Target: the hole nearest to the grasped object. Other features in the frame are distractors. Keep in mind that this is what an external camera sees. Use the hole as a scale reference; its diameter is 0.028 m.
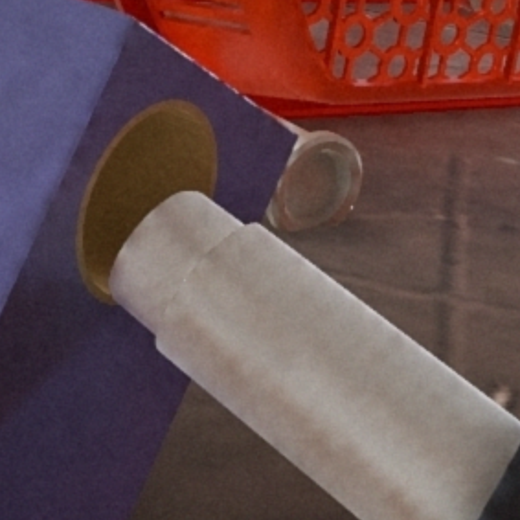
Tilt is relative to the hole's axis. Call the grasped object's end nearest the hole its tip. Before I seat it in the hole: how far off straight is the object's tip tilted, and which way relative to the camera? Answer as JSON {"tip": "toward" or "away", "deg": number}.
{"tip": "toward", "deg": 12}
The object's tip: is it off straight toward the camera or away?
Toward, by 12°.
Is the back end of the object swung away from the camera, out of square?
Yes
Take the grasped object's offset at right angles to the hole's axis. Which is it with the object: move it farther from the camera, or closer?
Move it farther from the camera, 2 mm.
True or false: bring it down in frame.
False
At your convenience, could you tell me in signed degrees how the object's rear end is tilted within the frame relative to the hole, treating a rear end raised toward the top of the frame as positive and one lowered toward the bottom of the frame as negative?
-14°
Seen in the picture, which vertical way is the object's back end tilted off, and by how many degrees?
Down, 14°
